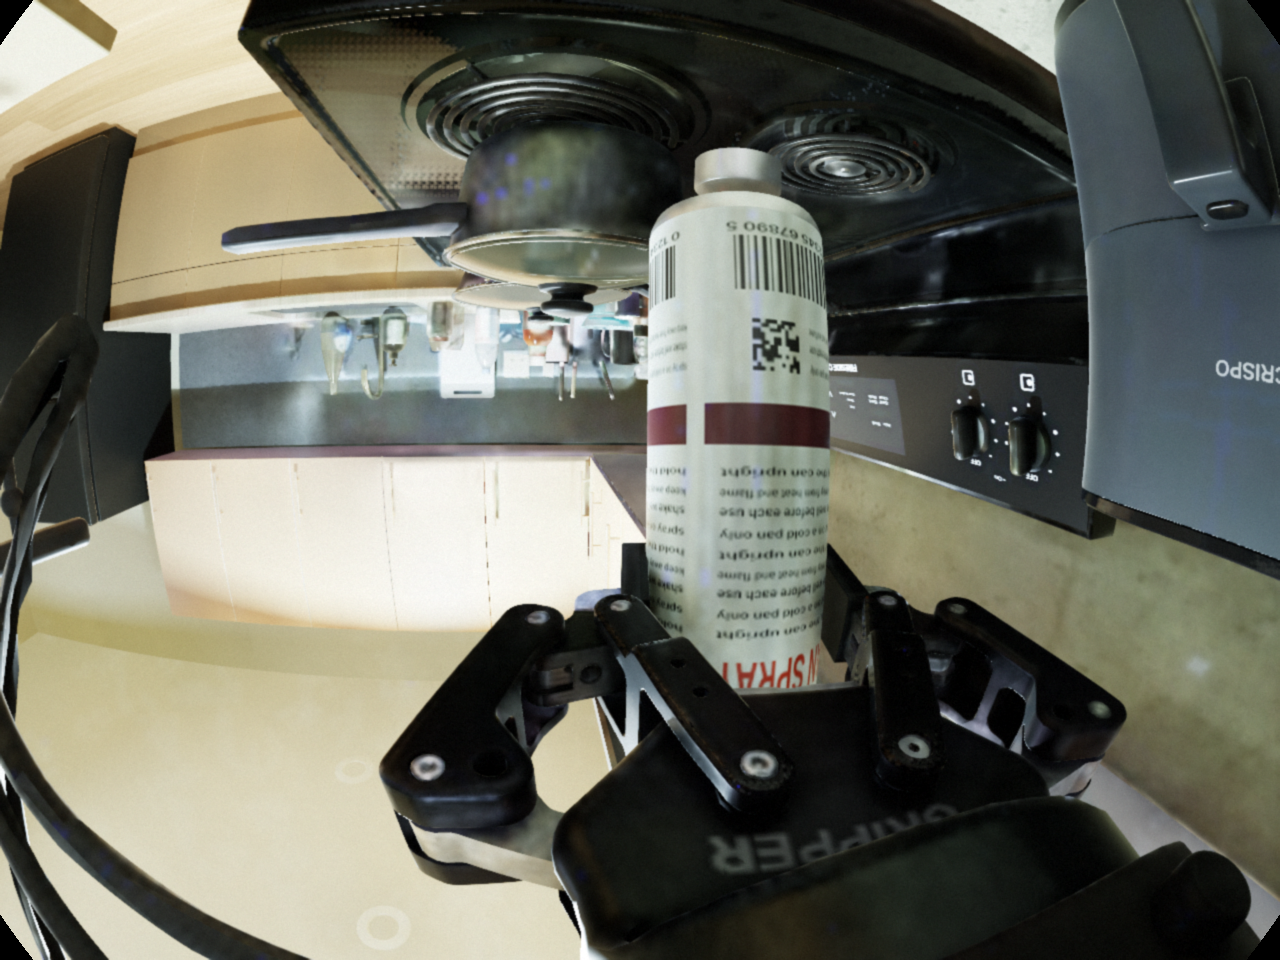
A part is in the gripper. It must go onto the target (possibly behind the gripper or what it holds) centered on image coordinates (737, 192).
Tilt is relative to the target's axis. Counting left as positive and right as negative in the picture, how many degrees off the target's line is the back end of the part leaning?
-3°

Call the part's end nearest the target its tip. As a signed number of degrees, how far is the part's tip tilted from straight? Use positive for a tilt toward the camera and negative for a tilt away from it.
-10°

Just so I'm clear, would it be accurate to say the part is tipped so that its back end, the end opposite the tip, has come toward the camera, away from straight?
Yes

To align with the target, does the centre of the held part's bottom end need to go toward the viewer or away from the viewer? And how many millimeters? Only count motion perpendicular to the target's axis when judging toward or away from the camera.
toward, 8.4 mm

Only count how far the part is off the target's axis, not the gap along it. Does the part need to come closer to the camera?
Yes.

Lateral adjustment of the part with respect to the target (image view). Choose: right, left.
Right

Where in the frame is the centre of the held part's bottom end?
[735, 227]

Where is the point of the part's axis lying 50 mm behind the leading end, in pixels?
[738, 384]

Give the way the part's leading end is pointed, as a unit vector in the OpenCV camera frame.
[0.01, -1.00, -0.03]

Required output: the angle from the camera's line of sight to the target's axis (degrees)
70 deg

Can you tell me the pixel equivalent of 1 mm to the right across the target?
3.4

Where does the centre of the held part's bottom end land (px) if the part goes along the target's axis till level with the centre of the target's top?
[735, 201]
